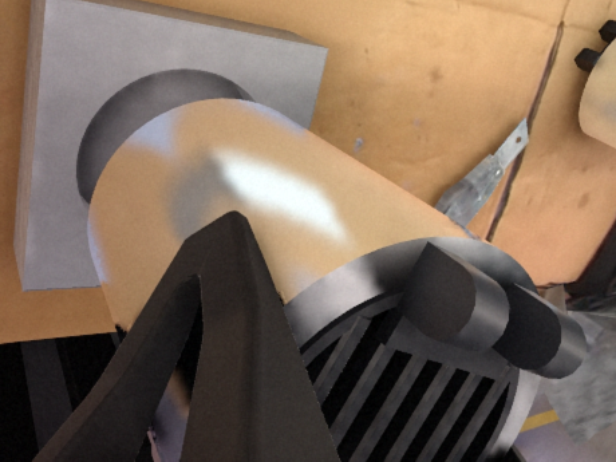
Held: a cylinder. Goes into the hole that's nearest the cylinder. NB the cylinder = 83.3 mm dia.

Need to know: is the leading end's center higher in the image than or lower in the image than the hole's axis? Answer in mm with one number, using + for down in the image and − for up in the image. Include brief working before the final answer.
Leading end at (218, 219), hole at (182, 167)
Gap along the axis ≈ 61.0 mm
Pushed straight in, it lands at (167, 155)
Its miss has a component of 14.0 px up in the image
Scale that way ≈ 2.19 px/mm
Offset = 14.0 / 2.19 = 6.4 mm
Answer: -6.4

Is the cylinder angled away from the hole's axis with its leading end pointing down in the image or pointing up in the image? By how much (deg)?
4° down

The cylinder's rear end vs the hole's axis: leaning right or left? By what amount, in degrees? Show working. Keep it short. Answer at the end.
Leading end at (218, 219)
50 mm back along its center line: (276, 289)
If it were straight, that would be at (281, 296)
The difference has a component of 5.1 px left
At about 3.47 px/mm, that's 5.1 / 3.47 = 1.5 mm
Its rear end leans asin(1.5 / 50) = 2° that way, so its leading end points right
Answer: 2° left

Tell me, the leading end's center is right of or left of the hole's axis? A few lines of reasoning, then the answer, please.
Leading end at (218, 219), hole at (182, 167)
Gap along the axis ≈ 61.0 mm
Pushed straight in, it lands at (167, 155)
Its miss has a component of 13.2 px left
Scale that way ≈ 2.39 px/mm
Offset = 13.2 / 2.39 = 5.5 mm
Answer: left

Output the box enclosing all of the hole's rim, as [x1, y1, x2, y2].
[76, 69, 272, 254]

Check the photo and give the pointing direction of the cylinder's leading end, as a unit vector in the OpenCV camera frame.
[-0.48, -0.37, 0.80]

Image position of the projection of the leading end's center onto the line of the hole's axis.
(235, 231)
